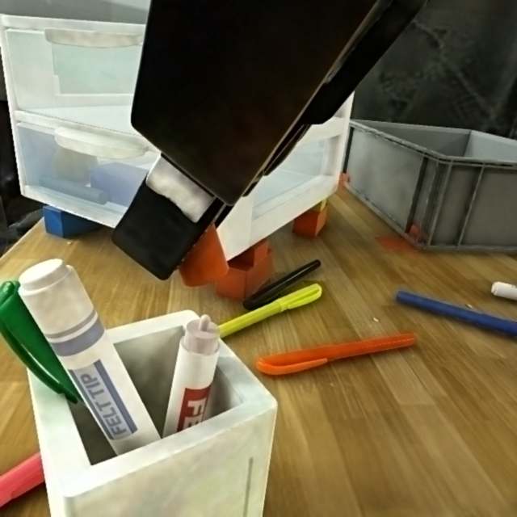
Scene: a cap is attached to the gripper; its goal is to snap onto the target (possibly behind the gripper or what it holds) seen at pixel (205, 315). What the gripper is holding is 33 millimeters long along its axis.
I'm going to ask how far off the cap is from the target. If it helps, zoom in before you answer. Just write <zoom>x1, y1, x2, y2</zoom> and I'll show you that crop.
<zoom>150, 230, 260, 340</zoom>
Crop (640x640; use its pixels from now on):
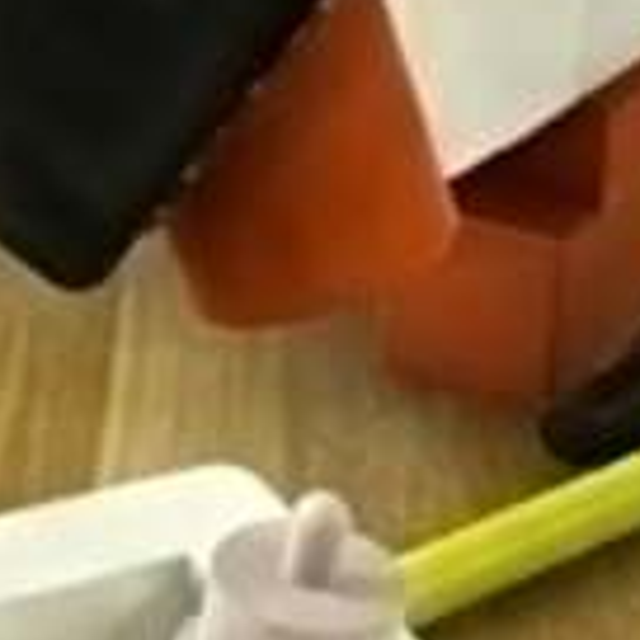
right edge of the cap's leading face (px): [460, 224]

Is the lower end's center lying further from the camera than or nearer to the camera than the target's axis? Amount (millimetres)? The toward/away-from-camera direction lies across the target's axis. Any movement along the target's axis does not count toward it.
0.2 mm nearer

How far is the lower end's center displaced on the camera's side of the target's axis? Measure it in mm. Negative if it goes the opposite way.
0.2
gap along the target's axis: 15.8 mm

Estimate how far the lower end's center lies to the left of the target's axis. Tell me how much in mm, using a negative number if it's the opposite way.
0.3
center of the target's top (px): [321, 499]
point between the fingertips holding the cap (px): [51, 89]

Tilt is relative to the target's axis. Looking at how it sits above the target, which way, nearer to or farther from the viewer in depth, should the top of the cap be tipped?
Toward the viewer

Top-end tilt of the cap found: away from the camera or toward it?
The top end is tilted 6° away from the camera.
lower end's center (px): [325, 264]
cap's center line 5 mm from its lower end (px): [298, 185]

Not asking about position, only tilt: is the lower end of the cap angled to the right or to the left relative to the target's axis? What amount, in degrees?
20 degrees right

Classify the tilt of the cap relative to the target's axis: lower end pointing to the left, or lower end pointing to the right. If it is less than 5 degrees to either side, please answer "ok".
right
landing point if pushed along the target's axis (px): [316, 501]
